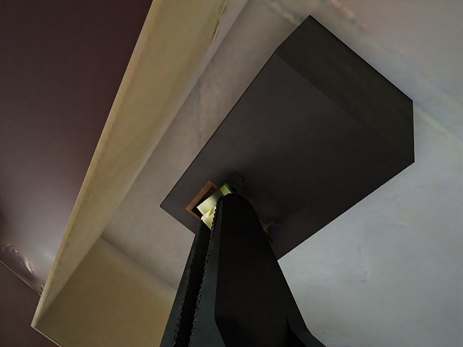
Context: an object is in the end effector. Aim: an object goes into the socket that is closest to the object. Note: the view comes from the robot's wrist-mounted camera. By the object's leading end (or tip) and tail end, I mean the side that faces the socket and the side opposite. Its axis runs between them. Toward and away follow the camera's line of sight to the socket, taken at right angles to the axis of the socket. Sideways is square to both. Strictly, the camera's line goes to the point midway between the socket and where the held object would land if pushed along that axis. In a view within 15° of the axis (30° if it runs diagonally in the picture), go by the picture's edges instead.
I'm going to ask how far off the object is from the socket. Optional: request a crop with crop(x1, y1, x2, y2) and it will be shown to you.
crop(140, 70, 400, 330)
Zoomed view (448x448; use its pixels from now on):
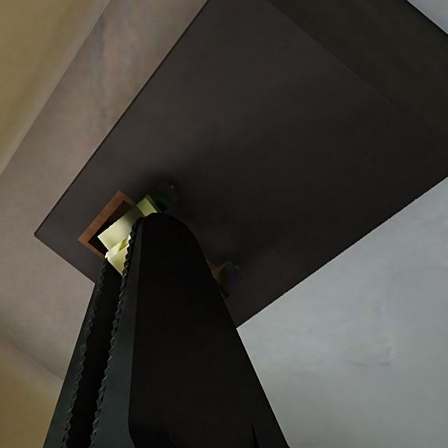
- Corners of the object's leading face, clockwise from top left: (136, 212), (172, 184), (239, 267), (199, 291)
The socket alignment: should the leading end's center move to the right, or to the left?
Left
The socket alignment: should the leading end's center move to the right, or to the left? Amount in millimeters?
2.9 mm left
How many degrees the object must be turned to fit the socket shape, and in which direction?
6.9° counterclockwise
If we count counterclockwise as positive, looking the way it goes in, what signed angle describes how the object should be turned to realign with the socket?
6.9°
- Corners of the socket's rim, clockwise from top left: (123, 200), (220, 276), (177, 312), (87, 242)
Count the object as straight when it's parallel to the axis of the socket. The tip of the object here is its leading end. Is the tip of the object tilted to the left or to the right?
The tip is tilted to the right.
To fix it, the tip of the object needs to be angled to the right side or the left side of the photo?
It needs to be angled to the left side.
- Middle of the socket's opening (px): (151, 258)
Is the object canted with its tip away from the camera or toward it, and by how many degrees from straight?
Tip away from the camera, 2.8°
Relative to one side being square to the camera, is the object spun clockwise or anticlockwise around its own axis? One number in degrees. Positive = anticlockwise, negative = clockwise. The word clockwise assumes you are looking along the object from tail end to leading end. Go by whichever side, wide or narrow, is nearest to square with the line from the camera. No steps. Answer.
-7.8
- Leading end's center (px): (186, 239)
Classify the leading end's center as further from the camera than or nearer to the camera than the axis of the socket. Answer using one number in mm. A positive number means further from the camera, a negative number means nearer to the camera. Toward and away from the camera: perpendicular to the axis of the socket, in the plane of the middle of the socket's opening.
-8.4
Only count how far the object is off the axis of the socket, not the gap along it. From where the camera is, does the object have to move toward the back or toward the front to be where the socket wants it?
back
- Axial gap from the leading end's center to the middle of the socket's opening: 1.6 mm
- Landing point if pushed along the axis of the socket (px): (190, 232)
